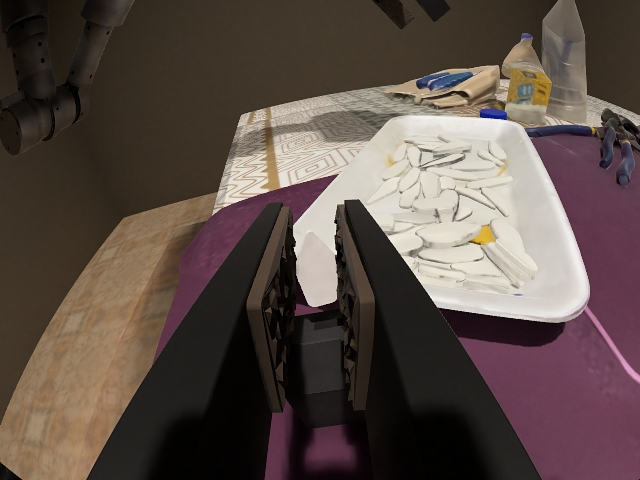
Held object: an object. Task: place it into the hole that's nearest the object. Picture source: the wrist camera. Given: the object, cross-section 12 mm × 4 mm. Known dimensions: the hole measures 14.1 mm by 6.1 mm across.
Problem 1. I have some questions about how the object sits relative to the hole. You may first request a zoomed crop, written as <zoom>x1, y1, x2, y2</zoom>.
<zoom>260, 220, 410, 370</zoom>
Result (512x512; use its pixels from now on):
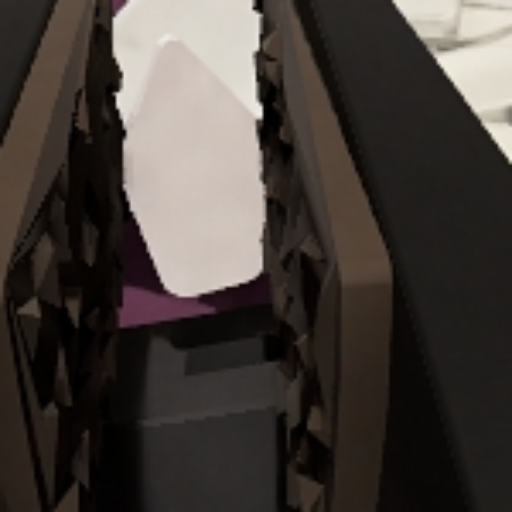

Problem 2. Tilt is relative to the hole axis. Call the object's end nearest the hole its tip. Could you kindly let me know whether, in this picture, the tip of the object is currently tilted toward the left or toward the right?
The tip is tilted toward the left.

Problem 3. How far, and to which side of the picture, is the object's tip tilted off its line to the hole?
2° to the left

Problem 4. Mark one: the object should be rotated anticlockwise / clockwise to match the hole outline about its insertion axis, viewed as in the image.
clockwise

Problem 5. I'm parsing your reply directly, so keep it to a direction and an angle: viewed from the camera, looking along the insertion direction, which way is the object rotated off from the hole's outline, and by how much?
counterclockwise 10°

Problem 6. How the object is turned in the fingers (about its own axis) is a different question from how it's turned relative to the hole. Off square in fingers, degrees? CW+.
-9°

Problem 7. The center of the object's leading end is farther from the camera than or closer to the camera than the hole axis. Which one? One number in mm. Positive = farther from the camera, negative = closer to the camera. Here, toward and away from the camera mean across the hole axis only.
0

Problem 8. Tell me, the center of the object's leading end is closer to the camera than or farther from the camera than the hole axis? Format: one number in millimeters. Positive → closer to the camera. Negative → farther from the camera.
0
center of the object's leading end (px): (213, 283)
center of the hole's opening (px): (264, 348)
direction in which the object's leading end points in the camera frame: [0.16, 0.98, 0.13]
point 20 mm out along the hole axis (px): (222, 127)
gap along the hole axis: 7 mm
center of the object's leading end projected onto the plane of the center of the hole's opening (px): (228, 356)
